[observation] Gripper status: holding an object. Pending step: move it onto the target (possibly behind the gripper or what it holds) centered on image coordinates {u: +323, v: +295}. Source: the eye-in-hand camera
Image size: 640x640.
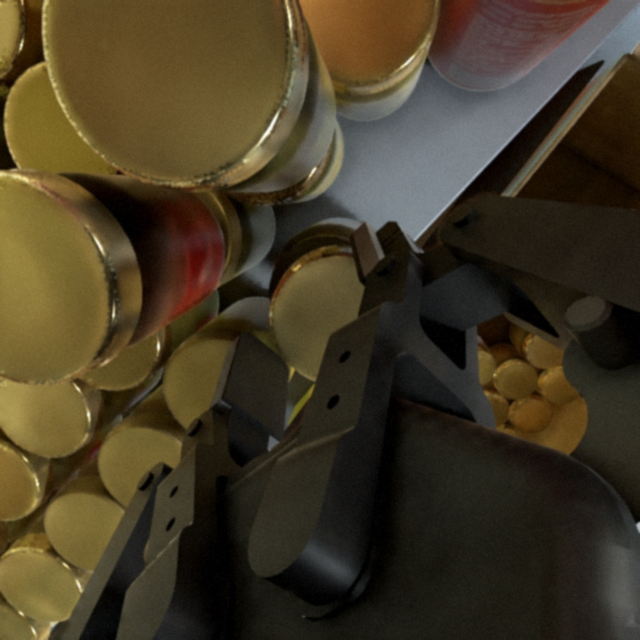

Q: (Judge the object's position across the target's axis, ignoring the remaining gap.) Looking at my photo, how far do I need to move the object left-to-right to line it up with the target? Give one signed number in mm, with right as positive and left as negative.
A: -8 mm

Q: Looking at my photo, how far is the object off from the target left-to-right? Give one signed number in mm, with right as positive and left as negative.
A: +8 mm

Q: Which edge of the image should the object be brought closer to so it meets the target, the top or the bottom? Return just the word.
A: top

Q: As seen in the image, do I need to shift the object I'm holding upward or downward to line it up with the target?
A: upward

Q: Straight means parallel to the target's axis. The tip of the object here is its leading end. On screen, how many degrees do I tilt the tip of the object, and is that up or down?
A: 4°, down

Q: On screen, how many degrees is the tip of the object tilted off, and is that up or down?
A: 4°, up

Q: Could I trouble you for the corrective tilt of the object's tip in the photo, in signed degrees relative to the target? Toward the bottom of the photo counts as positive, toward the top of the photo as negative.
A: +4°
